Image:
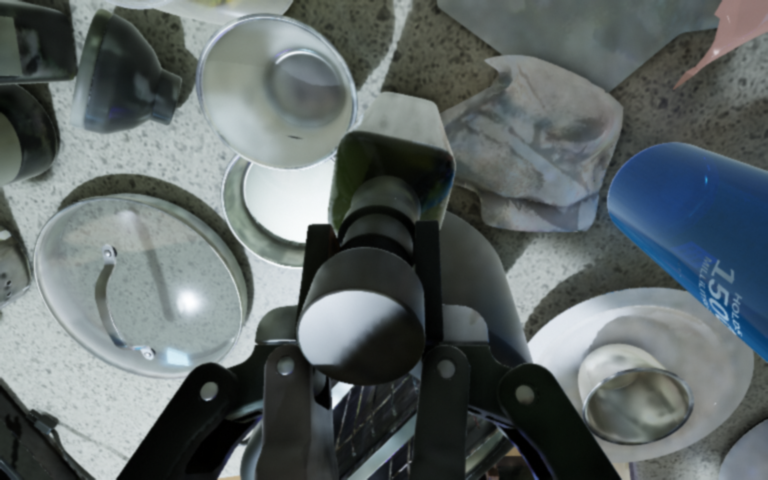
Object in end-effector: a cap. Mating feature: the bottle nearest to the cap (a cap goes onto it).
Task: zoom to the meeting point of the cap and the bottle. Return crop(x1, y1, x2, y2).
crop(290, 170, 480, 360)
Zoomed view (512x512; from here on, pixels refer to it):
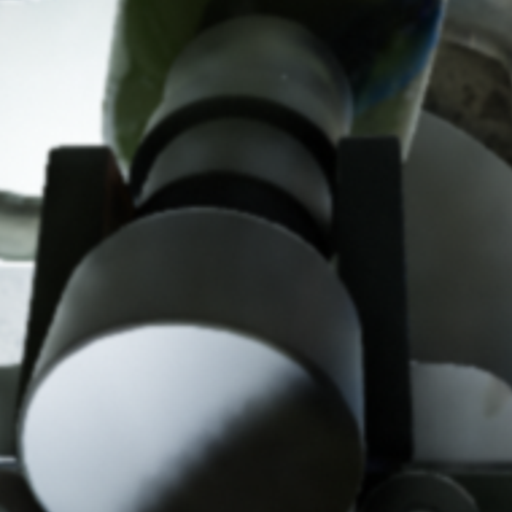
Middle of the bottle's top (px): [224, 267]
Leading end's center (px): [210, 331]
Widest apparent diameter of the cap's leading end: 295 px
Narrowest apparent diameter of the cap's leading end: 238 px
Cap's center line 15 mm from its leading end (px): [193, 431]
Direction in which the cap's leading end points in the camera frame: [0.07, -0.49, 0.87]
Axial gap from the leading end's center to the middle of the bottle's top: 20 mm
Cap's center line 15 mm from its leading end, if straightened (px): [191, 420]
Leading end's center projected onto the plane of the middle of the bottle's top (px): [229, 241]

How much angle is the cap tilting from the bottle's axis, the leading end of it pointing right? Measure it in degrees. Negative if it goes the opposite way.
-1

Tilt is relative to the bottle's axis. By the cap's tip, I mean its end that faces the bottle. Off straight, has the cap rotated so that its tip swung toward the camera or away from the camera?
Toward the camera

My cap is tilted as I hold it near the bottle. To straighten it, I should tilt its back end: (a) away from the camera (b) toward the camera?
b

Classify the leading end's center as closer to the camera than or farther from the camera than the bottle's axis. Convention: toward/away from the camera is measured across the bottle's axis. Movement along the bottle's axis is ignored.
Closer
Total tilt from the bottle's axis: 5 deg
